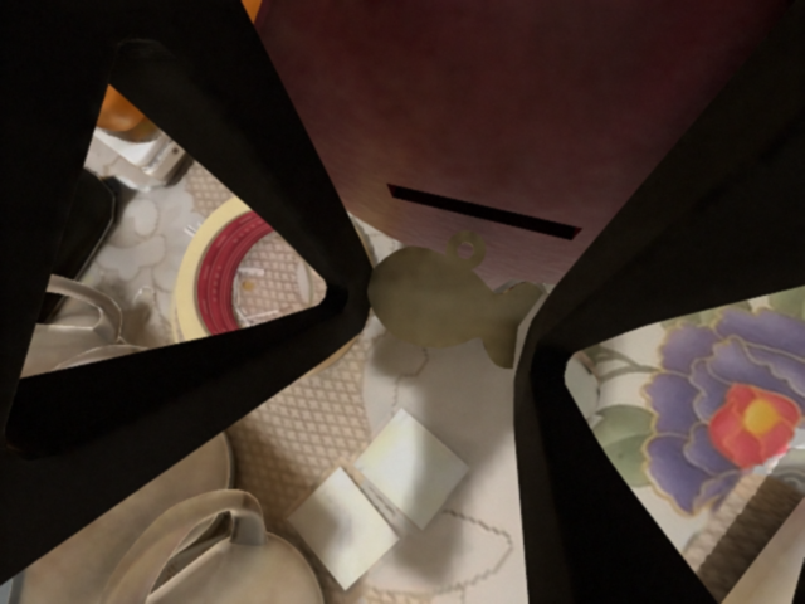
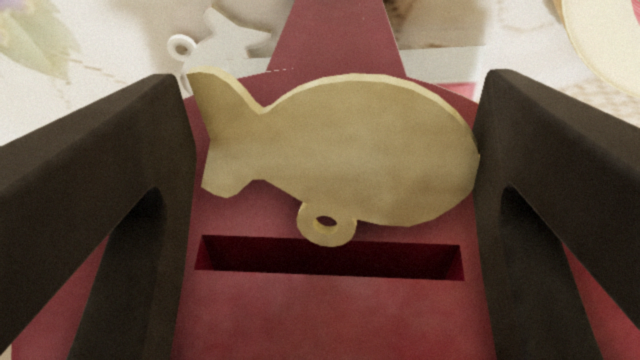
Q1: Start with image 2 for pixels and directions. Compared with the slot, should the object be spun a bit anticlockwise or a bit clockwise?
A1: anticlockwise
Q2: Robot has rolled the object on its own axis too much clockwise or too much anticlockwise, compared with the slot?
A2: clockwise
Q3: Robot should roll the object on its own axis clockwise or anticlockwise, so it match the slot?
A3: anticlockwise
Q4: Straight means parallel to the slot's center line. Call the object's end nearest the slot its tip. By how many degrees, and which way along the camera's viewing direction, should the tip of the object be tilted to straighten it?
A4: 14° away from the camera
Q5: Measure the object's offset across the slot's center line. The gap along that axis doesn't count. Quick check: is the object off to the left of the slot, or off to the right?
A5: It's off to the left.
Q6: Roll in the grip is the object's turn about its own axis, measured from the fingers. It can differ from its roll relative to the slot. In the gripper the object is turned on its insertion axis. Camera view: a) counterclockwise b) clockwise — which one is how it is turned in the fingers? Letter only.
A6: b
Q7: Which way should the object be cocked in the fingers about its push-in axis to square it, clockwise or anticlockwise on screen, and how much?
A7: anticlockwise, 10°
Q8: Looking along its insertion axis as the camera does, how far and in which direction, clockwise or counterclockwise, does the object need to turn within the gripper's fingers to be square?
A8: It needs to turn 10° counterclockwise in the fingers.
